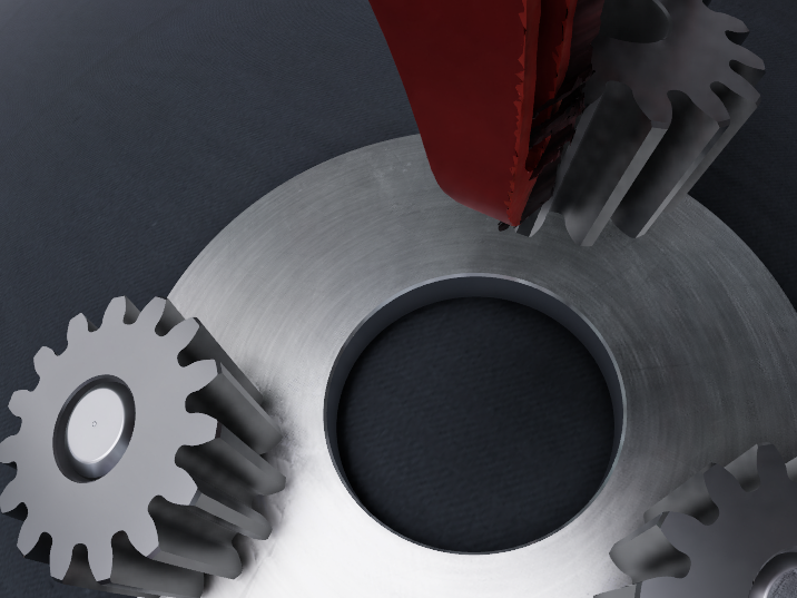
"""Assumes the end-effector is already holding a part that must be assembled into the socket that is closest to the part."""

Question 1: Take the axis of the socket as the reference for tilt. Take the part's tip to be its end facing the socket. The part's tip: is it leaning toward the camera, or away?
away
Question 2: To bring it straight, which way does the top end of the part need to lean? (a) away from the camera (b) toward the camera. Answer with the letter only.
a
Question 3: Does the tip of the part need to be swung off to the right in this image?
Yes.
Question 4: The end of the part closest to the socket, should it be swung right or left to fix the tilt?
It should be swung right.
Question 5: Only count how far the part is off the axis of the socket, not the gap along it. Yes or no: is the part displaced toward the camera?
No
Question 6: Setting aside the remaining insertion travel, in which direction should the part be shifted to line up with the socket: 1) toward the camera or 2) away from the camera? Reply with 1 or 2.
1
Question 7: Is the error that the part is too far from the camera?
Yes
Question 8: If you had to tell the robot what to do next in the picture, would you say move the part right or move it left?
I'd say move it left.
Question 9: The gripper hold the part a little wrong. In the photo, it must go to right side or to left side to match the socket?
Left side
